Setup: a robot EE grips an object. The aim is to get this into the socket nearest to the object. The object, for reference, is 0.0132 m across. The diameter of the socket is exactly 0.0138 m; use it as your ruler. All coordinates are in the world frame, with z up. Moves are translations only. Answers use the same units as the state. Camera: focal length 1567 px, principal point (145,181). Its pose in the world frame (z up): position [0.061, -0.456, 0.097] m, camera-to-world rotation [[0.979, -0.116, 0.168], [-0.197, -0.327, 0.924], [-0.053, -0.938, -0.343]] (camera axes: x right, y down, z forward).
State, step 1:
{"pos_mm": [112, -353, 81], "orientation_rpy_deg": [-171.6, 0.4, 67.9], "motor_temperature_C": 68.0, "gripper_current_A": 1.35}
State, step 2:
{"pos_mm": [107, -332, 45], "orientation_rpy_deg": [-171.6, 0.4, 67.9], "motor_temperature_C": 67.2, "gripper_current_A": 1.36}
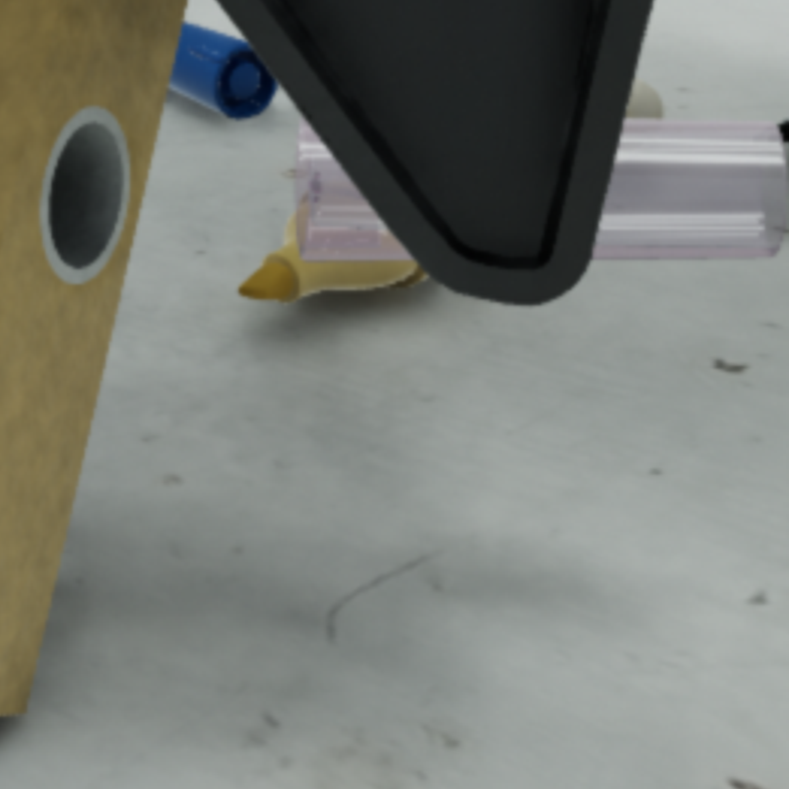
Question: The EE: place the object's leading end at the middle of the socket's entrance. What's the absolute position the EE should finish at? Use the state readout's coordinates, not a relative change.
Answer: [89, -323, 43]

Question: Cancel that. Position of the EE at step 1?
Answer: [112, -353, 81]
